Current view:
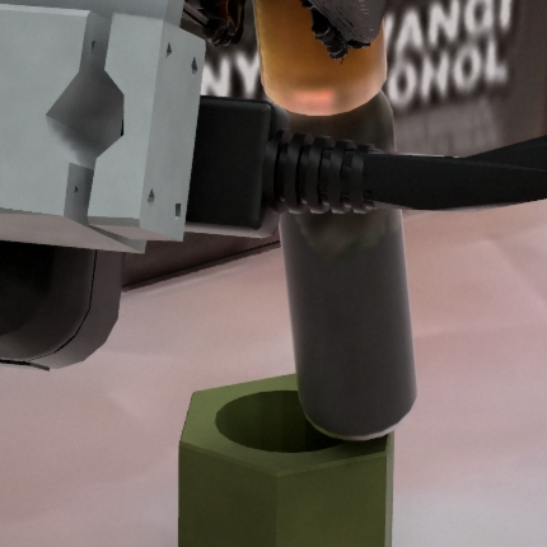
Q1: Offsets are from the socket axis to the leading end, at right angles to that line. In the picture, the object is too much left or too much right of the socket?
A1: Too much right
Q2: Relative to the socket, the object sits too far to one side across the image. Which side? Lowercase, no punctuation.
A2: right
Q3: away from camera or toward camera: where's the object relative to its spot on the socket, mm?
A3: toward camera, 3.2 mm
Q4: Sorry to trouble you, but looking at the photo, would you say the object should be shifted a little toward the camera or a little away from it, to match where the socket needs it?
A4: away
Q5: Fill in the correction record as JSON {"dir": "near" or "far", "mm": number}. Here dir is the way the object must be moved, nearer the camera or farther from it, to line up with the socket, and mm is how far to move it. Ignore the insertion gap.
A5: {"dir": "far", "mm": 3.2}
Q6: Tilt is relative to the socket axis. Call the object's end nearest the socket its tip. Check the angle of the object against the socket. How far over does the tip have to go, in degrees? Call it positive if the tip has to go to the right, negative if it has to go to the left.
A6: -5°
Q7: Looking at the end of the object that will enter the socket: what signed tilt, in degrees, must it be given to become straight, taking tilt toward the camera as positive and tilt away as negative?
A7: 20°
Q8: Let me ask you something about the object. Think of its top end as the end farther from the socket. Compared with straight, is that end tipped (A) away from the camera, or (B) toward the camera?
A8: B
